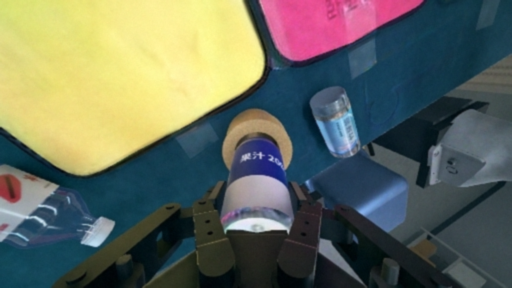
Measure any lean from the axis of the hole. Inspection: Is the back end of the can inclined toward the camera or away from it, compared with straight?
The back end is inclined 10° away from the camera.
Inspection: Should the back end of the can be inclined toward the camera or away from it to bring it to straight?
The back end should be inclined 10° toward the camera.
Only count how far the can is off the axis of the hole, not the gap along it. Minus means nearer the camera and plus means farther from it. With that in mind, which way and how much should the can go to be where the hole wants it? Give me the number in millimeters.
+3 mm
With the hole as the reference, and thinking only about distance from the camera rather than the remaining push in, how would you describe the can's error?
Closer to the camera than the target
